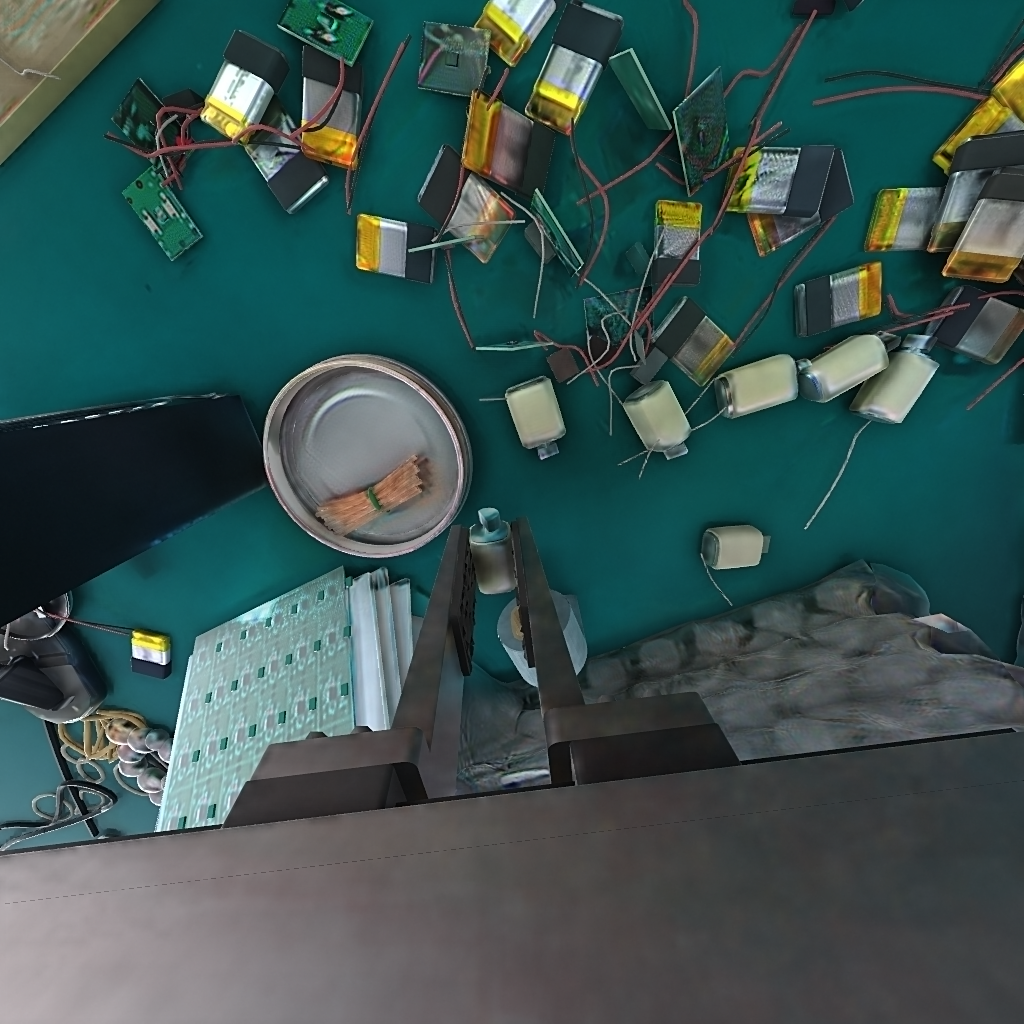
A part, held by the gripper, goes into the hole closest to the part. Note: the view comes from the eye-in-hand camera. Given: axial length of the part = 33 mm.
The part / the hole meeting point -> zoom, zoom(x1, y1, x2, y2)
zoom(420, 470, 600, 650)
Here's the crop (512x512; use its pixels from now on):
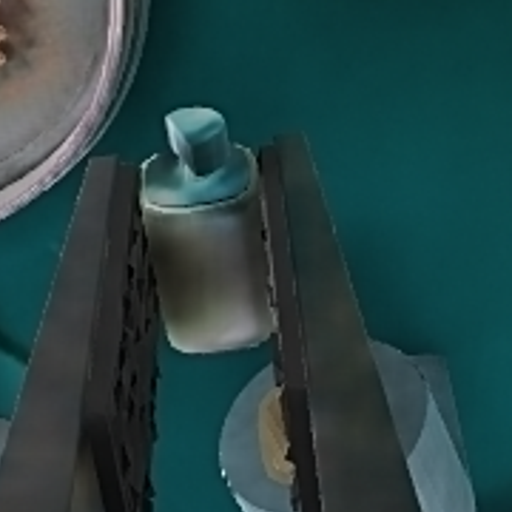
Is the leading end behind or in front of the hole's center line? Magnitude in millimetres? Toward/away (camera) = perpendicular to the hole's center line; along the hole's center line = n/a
behind, 4 mm
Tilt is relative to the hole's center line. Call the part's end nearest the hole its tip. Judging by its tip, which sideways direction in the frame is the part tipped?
Left
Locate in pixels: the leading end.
(222, 322)
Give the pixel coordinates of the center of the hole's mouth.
(321, 420)
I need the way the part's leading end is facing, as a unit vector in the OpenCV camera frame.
[0.11, 0.85, 0.52]
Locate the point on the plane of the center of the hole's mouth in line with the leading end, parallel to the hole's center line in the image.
(276, 420)
